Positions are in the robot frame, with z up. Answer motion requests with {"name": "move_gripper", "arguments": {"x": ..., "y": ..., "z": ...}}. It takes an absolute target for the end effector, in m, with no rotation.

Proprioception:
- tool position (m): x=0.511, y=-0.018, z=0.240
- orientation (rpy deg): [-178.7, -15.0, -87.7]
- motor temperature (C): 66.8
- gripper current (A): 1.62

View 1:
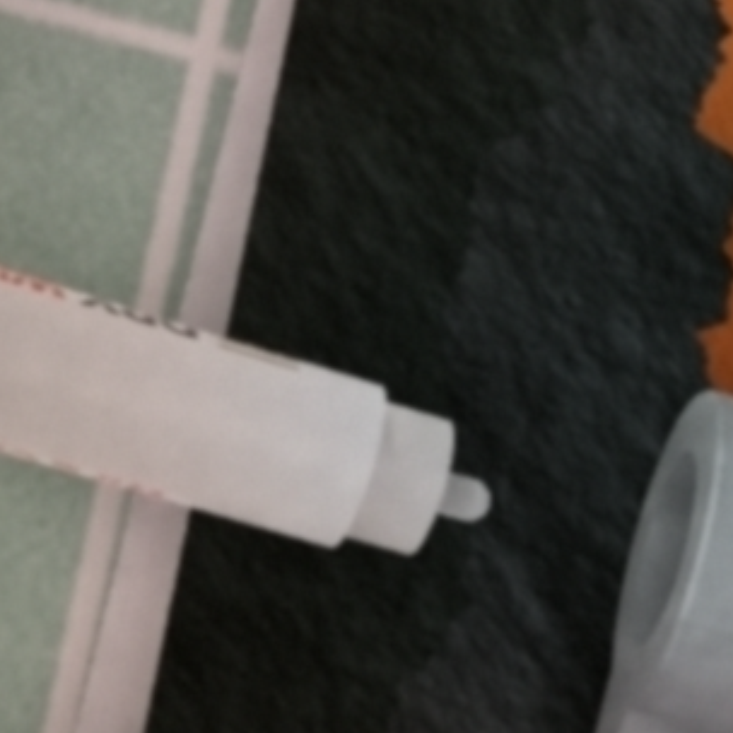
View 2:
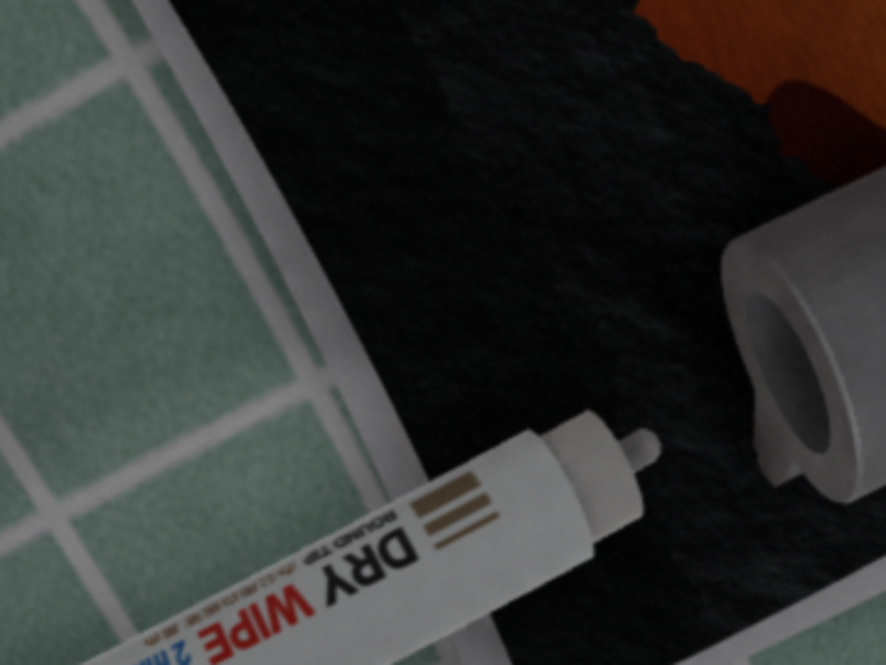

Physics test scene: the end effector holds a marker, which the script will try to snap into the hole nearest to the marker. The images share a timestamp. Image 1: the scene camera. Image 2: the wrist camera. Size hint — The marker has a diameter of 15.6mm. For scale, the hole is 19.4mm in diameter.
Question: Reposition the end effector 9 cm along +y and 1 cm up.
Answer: {"name": "move_gripper", "arguments": {"x": 0.511, "y": 0.072, "z": 0.250}}
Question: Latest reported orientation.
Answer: [-178.7, -15.0, -87.7]
